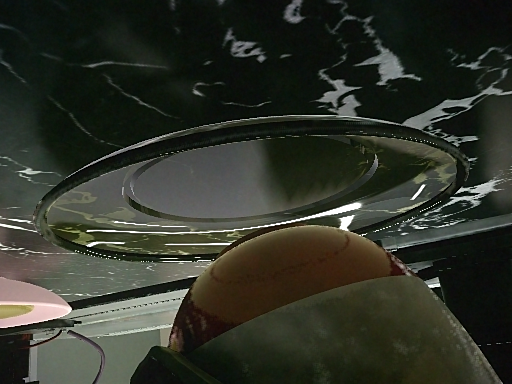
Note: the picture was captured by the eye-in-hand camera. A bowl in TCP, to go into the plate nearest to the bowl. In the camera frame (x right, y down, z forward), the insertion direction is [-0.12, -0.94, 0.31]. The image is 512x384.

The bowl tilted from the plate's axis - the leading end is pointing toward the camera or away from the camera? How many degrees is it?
Away, 12.7°

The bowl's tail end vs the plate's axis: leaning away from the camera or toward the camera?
Toward

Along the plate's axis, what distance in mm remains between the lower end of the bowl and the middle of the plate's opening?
10.5 mm

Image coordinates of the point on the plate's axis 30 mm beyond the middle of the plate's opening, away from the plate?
(266, 300)

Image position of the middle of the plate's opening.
(256, 222)

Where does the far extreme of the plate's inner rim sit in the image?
(261, 255)

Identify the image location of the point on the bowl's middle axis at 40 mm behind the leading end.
(301, 349)

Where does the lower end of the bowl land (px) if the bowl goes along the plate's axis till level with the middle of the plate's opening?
(261, 227)

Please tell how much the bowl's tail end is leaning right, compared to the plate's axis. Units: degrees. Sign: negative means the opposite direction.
+12.3

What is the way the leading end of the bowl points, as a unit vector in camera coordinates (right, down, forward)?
[-0.32, -0.80, 0.50]

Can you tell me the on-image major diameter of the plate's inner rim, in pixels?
420 px

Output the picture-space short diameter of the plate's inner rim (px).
113 px

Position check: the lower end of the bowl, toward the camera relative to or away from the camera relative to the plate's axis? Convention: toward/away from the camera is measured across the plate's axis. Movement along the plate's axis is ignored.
Away

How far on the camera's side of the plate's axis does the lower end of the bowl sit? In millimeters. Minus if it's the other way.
-10.1

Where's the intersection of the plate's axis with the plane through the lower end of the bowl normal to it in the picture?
(259, 248)

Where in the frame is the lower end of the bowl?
(264, 252)

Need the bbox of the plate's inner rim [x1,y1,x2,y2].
[43, 137, 459, 261]

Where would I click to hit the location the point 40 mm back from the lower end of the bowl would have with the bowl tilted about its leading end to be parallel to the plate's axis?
(278, 357)
